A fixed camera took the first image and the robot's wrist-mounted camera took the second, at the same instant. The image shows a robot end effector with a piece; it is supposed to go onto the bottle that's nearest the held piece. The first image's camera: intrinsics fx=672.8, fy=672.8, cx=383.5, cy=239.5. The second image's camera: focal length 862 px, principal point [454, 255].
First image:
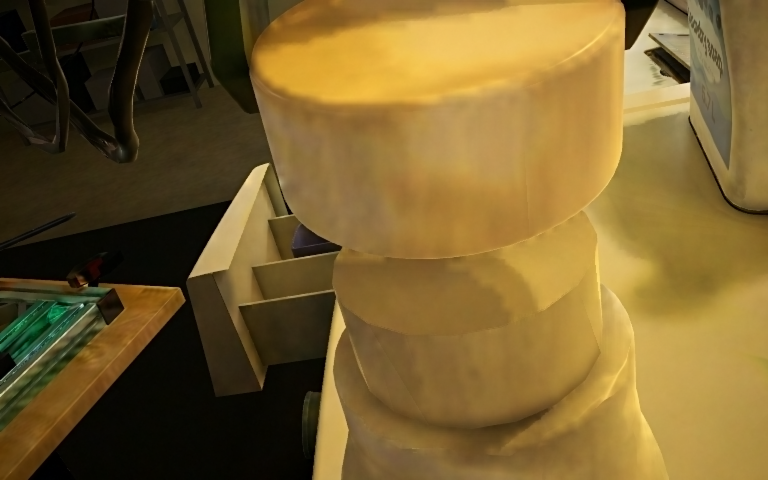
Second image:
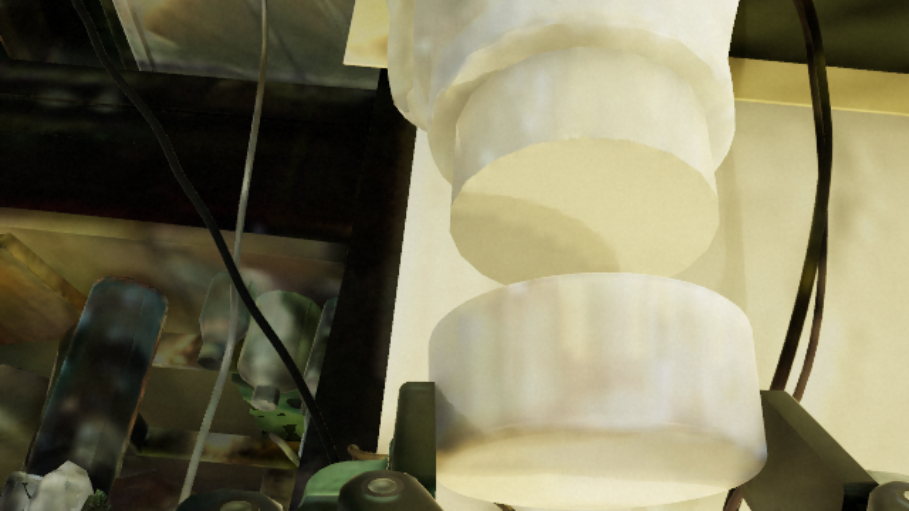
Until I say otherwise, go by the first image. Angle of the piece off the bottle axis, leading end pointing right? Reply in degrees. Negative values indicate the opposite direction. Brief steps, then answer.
Leading end at [446, 154]
20 mm back along its center line: [432, 53]
If it were straight, that would be at [426, 49]
The difference has a component of 5.1 px right
At about 5.96 px/mm, that's 5.1 / 5.96 = 0.9 mm
Its rear end leans asin(0.9 / 20) = 3° that way, so its leading end points left
=> -3
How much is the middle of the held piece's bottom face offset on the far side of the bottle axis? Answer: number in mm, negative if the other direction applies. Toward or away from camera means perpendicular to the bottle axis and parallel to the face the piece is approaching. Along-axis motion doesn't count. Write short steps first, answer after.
The first image: leading end at [446, 154], bottle at [459, 247]
The second image: leading end at [585, 340], bottle at [582, 228]
Let g be the gap along the axis, d the offset away from the first image's camera, and s the offset to the right in the first image
s ≈ 0.7 mm
In the first image it looks 17.4 mm out along the axis: 0.84 g + 0.55 d = 17.4
In the second image it looks 21.9 mm out along the axis: 0.8 g - 0.59 d + 0.11 s = 21.9
Solving: g = 23.8 mm, d = -4.7 mm
=> -4.7
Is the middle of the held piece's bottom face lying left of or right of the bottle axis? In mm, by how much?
0.7 mm right
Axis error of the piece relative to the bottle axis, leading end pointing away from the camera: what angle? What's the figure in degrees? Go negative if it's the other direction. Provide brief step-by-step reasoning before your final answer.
Leading end at [446, 154]
20 mm back along its center line: [432, 53]
If it were straight, that would be at [426, 49]
The difference has a component of 4.1 px toward the camera
At about 1.76 px/mm, that's 4.1 / 1.76 = 2.3 mm
Its rear end leans asin(2.3 / 20) = 7° that way, so its leading end points away from the camera
=> 7
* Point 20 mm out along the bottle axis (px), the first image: [443, 162]
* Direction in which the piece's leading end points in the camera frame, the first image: [0.17, 0.77, 0.62]
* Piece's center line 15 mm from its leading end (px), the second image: [590, 414]
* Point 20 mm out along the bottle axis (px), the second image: [585, 311]
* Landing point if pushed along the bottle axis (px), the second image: [581, 242]
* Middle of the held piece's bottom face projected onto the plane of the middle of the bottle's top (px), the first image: [465, 258]
